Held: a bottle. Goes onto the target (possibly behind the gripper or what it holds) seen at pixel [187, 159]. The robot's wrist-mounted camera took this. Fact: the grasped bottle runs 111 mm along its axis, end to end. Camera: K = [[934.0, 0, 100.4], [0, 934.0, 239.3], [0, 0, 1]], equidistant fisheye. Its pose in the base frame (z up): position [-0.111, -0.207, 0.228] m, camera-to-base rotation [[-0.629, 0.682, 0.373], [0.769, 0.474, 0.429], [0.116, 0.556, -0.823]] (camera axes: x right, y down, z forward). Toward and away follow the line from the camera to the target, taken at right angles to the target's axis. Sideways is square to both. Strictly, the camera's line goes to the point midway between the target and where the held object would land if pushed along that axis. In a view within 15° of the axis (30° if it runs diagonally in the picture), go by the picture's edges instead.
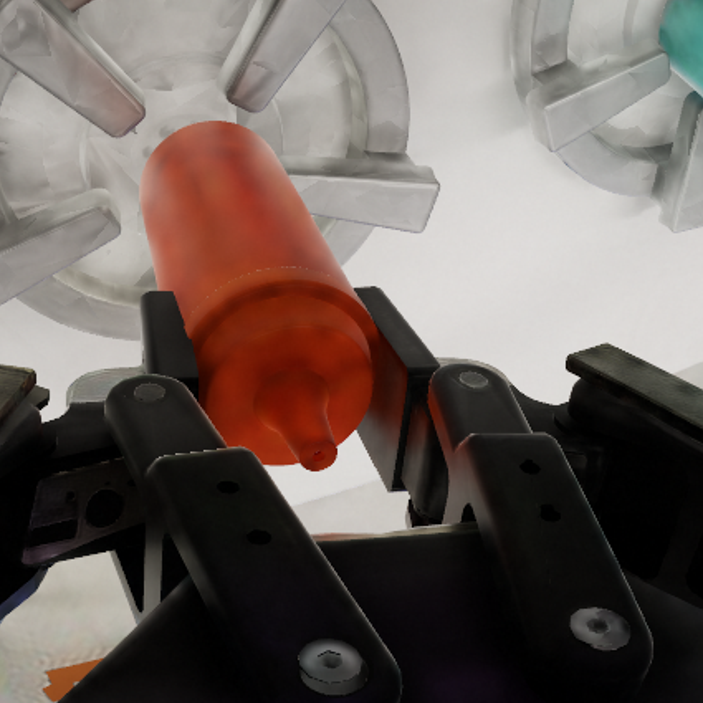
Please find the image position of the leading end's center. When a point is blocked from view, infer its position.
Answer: (211, 188)

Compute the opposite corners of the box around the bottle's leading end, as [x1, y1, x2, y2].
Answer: [139, 119, 282, 255]

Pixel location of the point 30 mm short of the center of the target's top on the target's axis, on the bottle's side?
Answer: (210, 218)

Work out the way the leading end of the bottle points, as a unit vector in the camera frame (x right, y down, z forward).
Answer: [-0.03, -0.38, 0.93]

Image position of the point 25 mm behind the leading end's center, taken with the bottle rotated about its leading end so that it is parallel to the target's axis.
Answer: (234, 245)

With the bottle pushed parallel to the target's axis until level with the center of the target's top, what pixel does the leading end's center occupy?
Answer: (192, 143)

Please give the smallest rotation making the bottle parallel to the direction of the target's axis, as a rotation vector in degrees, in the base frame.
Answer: [-11, 6, 0]

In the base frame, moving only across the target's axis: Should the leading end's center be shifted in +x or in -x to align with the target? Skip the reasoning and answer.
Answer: +x

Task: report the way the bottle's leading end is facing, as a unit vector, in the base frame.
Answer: [0.10, 0.20, -0.97]

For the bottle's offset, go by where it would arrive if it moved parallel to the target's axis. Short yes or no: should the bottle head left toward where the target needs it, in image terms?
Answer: Yes

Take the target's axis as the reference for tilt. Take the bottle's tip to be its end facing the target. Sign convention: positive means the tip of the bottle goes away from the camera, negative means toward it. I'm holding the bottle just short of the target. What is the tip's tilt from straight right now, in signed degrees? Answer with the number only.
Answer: 13

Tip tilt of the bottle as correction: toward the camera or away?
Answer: As correction, the tip should be tilted 13° toward the camera.

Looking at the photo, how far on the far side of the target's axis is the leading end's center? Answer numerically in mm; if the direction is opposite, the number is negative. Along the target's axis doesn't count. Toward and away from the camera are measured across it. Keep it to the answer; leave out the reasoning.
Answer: -3.9

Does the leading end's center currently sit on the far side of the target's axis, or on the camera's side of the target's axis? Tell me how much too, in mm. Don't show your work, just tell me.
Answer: 3.9 mm to the camera's side
